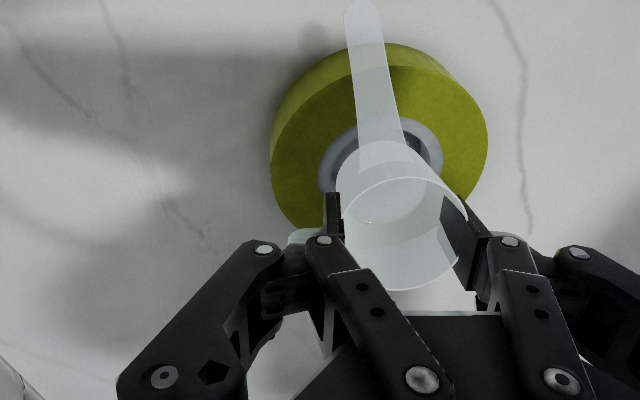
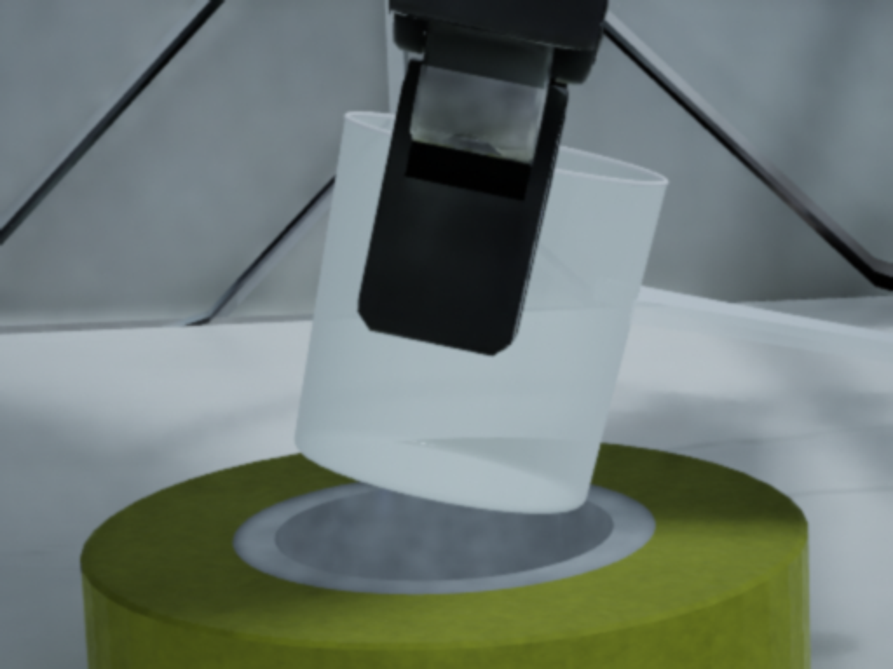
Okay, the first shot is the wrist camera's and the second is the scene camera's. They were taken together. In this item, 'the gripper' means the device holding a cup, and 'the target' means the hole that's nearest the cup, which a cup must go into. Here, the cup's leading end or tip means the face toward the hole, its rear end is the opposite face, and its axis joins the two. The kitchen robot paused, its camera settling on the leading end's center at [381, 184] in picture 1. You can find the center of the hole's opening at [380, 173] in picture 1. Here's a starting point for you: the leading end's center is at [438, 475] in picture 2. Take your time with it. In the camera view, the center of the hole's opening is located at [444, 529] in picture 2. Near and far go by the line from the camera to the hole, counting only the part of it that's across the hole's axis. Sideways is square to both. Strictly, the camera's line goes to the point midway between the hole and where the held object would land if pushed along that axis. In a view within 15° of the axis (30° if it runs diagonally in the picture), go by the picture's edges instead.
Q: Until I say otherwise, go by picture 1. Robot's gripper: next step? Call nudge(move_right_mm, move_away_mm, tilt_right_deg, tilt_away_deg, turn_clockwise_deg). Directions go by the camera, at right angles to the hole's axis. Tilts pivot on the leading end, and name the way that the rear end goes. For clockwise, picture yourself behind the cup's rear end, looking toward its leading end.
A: nudge(1.1, 0.0, 0, 15, 0)
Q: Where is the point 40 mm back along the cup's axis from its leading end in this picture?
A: [397, 226]
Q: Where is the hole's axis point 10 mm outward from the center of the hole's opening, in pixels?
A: [385, 186]
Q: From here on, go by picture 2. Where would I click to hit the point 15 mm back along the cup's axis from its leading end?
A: [459, 374]
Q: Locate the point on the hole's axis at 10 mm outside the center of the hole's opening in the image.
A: [441, 463]
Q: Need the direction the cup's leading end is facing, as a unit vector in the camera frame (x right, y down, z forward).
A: [-0.20, 0.97, 0.13]
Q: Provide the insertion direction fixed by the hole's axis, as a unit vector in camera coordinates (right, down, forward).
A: [0.04, 0.97, 0.23]
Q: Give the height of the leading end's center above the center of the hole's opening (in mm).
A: 7.9 mm
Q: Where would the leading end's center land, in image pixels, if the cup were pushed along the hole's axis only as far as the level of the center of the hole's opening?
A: [441, 527]
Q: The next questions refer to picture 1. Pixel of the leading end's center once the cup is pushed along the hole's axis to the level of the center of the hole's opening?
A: [378, 174]
